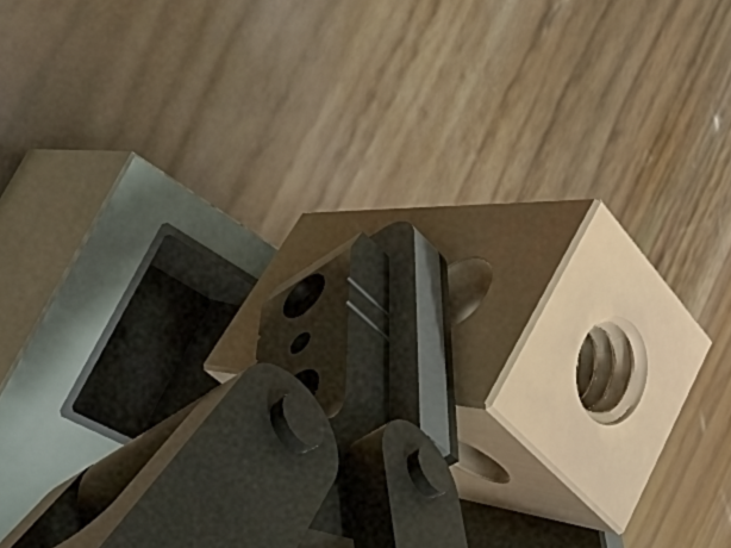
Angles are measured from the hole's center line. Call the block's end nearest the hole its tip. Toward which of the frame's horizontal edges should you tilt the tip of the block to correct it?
Toward the top edge
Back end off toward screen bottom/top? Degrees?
Toward screen top, 5°
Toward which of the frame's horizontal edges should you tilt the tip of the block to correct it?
Toward the top edge
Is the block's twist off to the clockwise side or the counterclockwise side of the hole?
clockwise
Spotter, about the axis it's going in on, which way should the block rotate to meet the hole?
Counterclockwise
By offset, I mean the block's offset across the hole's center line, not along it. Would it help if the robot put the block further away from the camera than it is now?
No
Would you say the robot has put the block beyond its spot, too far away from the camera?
Yes
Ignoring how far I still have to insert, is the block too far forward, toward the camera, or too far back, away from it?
It's too far back.
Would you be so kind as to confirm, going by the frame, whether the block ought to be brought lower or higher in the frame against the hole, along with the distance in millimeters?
Lower, 8.2 mm
